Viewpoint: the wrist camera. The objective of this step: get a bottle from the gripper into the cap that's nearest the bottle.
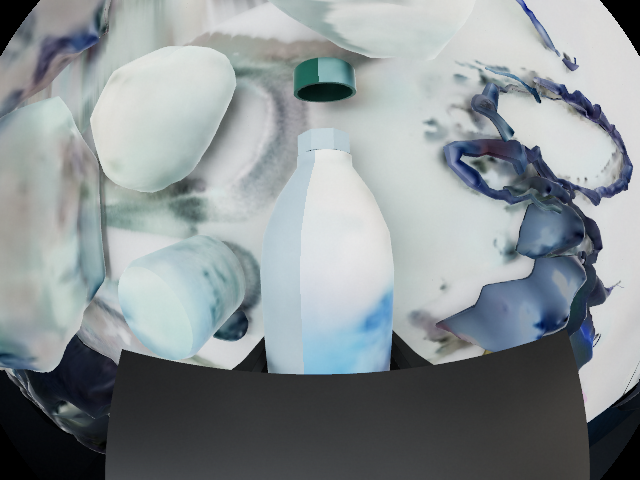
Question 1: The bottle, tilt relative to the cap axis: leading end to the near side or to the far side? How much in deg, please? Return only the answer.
12° to the far side

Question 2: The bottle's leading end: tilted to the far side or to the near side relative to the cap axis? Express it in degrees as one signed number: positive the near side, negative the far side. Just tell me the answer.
-12

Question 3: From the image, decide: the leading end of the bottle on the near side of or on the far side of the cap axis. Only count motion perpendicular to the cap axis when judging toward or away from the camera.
Far side

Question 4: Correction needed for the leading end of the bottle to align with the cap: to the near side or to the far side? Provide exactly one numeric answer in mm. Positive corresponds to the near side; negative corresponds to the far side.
3.0

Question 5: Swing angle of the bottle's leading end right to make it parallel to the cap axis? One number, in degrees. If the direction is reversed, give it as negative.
-1

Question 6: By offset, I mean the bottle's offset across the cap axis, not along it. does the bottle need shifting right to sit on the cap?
yes
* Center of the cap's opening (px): [325, 93]
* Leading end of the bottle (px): [323, 138]
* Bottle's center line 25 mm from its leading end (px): [325, 182]
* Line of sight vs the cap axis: 70°
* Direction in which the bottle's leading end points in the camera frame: [-0.02, -1.00, -0.02]
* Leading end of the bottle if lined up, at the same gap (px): [327, 136]
